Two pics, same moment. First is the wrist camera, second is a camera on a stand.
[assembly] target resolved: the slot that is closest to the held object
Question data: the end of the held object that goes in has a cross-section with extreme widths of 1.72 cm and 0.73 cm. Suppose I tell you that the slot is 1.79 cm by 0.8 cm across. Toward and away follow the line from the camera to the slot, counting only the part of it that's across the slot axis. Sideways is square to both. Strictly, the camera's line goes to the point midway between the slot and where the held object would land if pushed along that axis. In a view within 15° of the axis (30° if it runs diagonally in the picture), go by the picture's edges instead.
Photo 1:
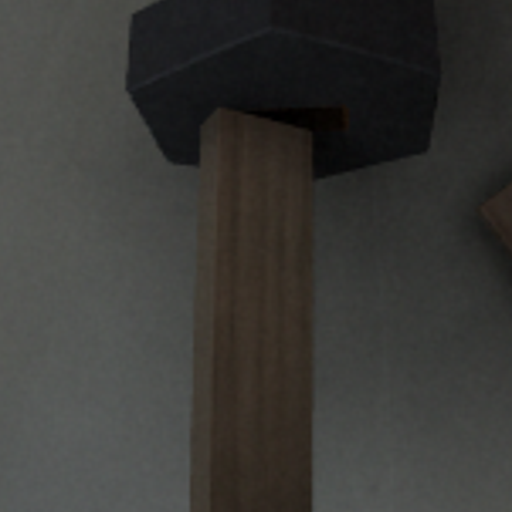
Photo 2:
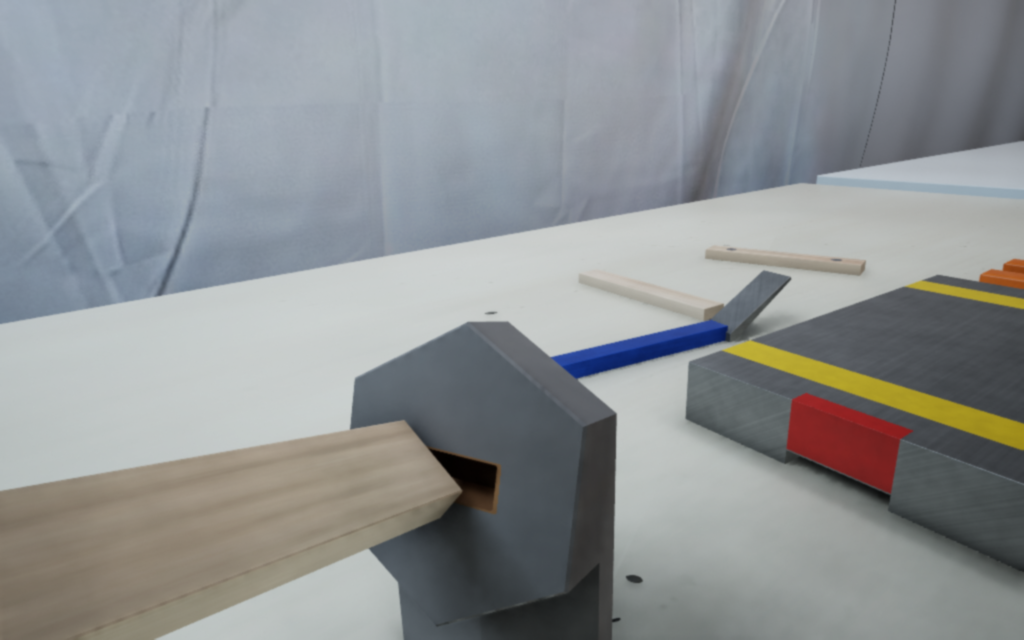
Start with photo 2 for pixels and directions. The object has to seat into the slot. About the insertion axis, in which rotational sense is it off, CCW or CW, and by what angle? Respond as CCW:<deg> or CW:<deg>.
CW:34.8
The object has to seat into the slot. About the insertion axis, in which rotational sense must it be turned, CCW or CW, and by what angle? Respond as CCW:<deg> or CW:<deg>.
CCW:34.8
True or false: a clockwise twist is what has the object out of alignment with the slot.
True
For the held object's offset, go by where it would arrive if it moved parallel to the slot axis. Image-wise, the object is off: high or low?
High
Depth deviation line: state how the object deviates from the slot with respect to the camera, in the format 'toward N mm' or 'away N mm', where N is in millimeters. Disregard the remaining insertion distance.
away 4 mm
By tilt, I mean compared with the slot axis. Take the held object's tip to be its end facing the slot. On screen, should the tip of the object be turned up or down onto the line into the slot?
up
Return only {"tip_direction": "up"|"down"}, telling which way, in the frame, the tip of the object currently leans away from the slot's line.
{"tip_direction": "down"}
